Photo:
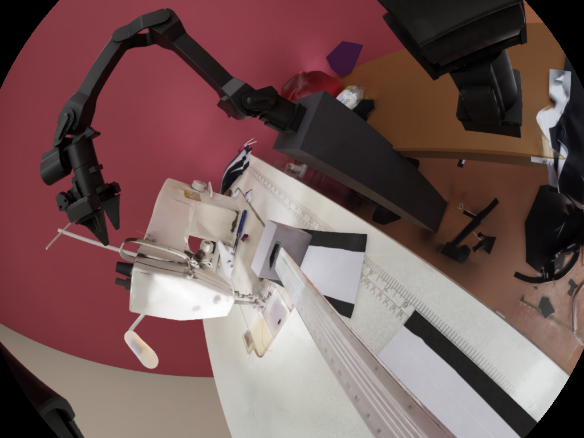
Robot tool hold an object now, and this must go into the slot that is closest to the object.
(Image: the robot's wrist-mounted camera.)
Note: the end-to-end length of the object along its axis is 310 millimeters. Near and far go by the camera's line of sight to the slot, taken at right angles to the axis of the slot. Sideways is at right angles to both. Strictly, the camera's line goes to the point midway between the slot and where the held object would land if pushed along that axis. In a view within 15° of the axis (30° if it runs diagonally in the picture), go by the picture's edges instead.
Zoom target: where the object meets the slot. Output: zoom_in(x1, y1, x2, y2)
zoom_in(240, 220, 340, 320)
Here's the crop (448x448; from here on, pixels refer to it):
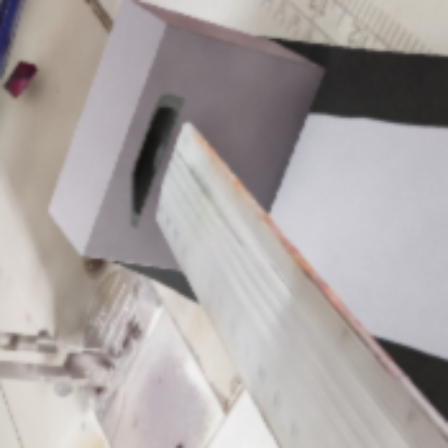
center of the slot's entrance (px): [148, 161]
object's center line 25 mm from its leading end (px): [190, 200]
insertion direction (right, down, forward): [-0.47, -0.24, 0.85]
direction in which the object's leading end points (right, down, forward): [-0.25, -0.14, 0.96]
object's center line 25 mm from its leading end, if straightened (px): [211, 208]
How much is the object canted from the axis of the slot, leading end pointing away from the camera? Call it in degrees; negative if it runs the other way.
14
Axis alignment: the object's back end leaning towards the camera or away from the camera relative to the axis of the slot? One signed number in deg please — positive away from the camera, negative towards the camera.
-14
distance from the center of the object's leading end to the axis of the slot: 2 mm
